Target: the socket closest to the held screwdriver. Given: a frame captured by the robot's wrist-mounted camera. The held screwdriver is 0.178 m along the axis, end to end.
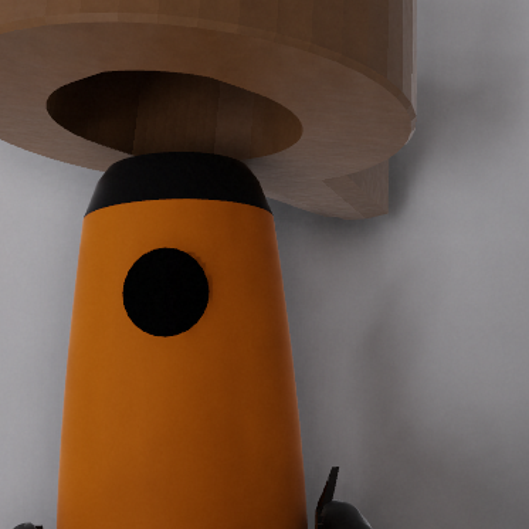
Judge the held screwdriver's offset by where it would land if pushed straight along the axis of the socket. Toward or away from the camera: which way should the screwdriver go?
Toward the camera
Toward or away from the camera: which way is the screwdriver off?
Away from the camera
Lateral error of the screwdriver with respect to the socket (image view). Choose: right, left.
Right
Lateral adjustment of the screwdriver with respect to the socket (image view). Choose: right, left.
Left
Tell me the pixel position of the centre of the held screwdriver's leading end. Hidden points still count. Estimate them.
[177, 169]
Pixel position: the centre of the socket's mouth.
[174, 123]
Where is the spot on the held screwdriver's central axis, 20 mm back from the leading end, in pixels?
[179, 342]
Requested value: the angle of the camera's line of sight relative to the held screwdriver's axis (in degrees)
74°
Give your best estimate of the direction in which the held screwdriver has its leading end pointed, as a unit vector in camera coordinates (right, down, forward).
[-0.02, -0.93, 0.36]
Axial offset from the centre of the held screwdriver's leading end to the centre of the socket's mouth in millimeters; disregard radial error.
2 mm
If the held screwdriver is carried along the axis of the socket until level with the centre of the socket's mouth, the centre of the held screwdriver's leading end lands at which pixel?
[179, 155]
